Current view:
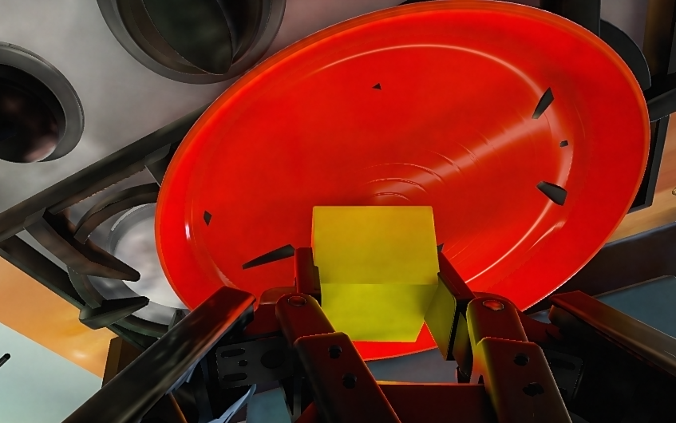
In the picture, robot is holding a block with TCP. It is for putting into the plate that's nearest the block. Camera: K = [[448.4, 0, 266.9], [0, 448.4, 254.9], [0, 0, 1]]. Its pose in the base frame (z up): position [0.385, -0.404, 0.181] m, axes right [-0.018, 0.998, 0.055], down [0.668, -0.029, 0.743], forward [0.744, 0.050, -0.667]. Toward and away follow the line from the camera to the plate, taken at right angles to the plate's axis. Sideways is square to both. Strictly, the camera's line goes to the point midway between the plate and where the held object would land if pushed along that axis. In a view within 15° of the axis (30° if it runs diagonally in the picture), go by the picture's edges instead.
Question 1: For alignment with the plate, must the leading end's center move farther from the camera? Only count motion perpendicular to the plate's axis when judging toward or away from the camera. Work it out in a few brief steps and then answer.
Leading end at (365, 242), plate at (387, 248)
Gap along the axis ≈ 6.1 mm
Pushed straight in, it lands at (361, 231)
Its miss has a component of 23.9 px closer to the camera
Scale that way ≈ 1.68 px/mm
Offset = 23.9 / 1.68 = 14.2 mm
Final answer: yes
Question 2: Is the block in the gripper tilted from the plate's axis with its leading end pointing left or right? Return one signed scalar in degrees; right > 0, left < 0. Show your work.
Leading end at (365, 242)
20 mm back along its center line: (370, 286)
If it were straight, that would be at (376, 284)
The difference has a component of 6.5 px left
At about 2.95 px/mm, that's 6.5 / 2.95 = 2.2 mm
Its rear end leans asin(2.2 / 20) = 6° that way, so its leading end points right
Final answer: +6
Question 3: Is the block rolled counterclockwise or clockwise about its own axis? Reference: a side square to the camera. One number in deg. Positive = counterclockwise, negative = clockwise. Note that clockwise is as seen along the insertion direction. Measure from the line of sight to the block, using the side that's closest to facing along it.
-11
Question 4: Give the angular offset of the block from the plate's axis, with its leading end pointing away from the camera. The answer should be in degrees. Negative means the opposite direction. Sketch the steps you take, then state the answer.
Leading end at (365, 242)
20 mm back along its center line: (370, 286)
If it were straight, that would be at (376, 284)
The difference has a component of 0.7 px farther from the camera
At about 1.71 px/mm, that's 0.7 / 1.71 = 0.4 mm
Its rear end leans asin(0.4 / 20) = 1° that way, so its leading end points closer to the camera
Final answer: -1
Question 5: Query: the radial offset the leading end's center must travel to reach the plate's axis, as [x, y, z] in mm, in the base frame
[10.3, 12.4, 0.0]
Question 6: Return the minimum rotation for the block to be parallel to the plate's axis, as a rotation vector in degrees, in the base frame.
[-5, -3, 0]
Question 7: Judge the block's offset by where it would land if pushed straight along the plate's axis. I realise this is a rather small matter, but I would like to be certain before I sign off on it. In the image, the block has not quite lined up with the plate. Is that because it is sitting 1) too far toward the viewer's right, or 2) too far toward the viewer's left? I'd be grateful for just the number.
2
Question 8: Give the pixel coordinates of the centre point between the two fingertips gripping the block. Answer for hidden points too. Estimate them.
(365, 271)
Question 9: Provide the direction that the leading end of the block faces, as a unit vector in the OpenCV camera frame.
[0.04, -0.78, 0.62]
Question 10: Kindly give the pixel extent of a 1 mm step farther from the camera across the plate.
1.6
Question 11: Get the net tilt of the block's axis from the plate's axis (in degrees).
6
